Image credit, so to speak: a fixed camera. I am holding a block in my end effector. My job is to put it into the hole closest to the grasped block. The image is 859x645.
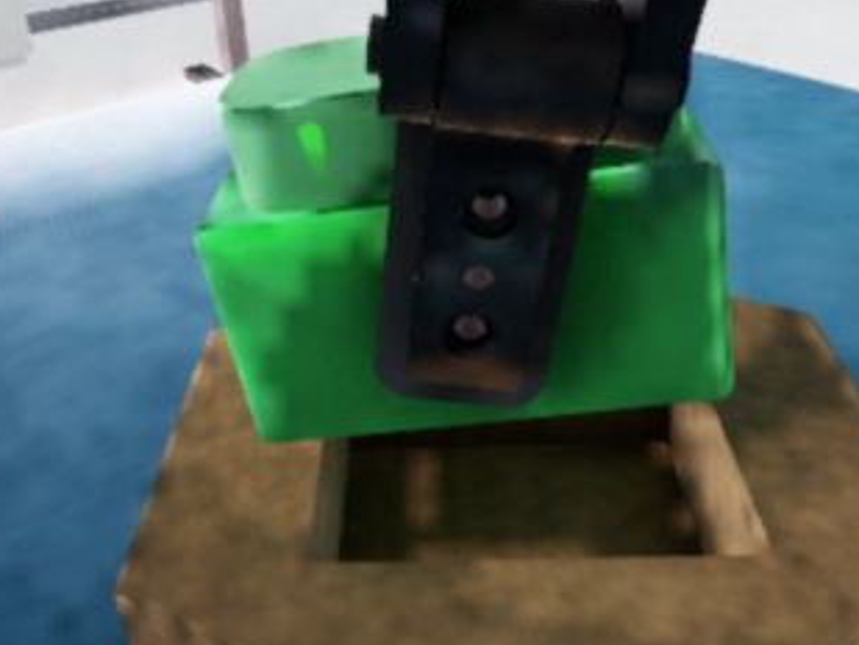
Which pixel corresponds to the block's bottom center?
x=486, y=308
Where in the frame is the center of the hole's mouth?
x=519, y=426
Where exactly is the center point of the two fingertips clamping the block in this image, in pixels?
x=460, y=254
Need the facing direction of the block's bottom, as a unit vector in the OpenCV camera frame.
[0.18, 0.85, 0.50]
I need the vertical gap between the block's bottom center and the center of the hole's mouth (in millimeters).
22 mm
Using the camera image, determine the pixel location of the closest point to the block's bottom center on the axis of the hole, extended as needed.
x=520, y=320
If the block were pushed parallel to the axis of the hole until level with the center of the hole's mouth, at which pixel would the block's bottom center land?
x=487, y=412
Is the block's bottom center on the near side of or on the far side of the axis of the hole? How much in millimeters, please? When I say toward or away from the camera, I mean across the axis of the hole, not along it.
Far side, 4 mm
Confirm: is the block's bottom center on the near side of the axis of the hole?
No
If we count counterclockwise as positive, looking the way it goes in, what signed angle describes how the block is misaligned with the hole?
-3°
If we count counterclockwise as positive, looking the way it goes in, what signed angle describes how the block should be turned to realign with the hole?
3°
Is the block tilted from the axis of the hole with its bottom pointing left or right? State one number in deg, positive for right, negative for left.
8
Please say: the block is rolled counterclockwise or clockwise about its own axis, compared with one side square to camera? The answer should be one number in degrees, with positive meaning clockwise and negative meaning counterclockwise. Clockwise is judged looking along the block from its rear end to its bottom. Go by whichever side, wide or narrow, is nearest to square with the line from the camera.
5
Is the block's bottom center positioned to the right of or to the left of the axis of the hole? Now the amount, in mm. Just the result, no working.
Left, 6 mm
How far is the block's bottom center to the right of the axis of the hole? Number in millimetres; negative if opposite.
-6
